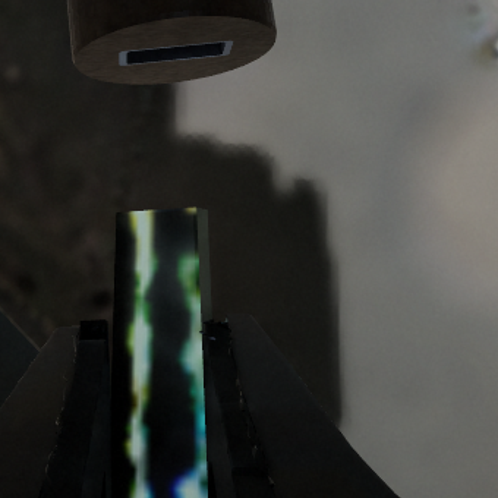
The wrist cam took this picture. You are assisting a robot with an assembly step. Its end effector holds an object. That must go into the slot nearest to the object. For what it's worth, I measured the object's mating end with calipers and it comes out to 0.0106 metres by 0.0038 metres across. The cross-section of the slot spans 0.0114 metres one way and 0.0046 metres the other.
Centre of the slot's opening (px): [175, 53]
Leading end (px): [161, 210]
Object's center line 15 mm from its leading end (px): [162, 356]
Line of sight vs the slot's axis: 72°
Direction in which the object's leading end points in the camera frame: [-0.01, -0.96, 0.29]
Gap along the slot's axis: 18 mm
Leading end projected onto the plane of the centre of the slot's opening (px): [143, 55]

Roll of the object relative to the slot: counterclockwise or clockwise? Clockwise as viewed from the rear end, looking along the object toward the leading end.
Counterclockwise

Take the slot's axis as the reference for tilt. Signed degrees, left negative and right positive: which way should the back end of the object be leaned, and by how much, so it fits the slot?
+6°

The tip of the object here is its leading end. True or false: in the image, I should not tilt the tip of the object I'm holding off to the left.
False

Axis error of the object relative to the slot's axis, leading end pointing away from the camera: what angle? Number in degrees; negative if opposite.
-3
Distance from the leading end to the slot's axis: 4 mm
